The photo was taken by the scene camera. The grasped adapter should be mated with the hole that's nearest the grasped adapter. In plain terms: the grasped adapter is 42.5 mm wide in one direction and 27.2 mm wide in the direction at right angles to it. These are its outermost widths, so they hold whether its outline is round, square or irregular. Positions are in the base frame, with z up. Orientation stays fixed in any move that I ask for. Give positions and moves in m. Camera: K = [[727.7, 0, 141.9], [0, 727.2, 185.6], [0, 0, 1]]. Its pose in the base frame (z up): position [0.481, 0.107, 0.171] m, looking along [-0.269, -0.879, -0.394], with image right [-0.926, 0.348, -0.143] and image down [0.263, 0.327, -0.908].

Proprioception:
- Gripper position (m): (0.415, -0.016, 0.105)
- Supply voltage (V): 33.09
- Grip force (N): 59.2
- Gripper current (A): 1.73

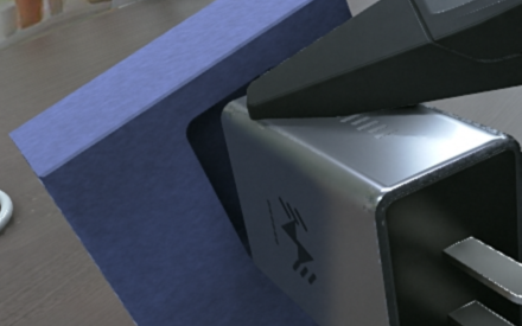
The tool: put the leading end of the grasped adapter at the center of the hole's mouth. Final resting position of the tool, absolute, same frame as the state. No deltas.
(0.414, -0.029, 0.101)
